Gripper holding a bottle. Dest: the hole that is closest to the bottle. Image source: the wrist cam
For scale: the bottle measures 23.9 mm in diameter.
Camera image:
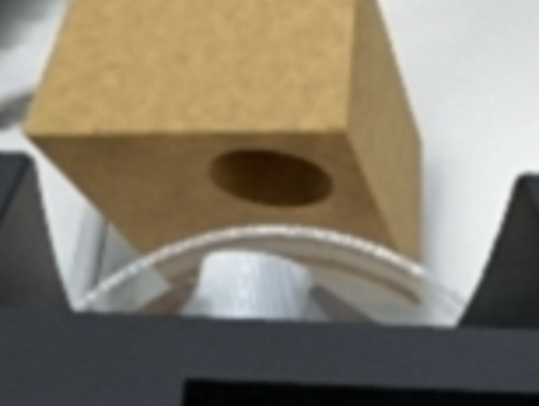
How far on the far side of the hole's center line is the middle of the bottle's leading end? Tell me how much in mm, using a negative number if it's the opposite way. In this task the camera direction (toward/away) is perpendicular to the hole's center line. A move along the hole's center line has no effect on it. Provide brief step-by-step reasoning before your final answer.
Leading end at (256, 265), hole at (269, 179)
Gap along the axis ≈ 16.6 mm
Pushed straight in, it lands at (268, 183)
Its miss has a component of 3.6 px away from the camera
Scale that way ≈ 2.08 px/mm
Offset = 3.6 / 2.08 = 1.7 mm
So: 1.7
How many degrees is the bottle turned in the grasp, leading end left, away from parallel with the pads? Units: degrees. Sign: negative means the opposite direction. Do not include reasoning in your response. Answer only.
-5
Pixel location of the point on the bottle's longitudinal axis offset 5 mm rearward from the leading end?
(253, 293)
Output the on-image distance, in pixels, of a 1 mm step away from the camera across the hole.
2.1
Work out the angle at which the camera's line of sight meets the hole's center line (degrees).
66°
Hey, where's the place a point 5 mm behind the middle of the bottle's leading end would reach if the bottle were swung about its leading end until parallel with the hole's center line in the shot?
(253, 293)
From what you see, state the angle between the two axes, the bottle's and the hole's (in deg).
5°
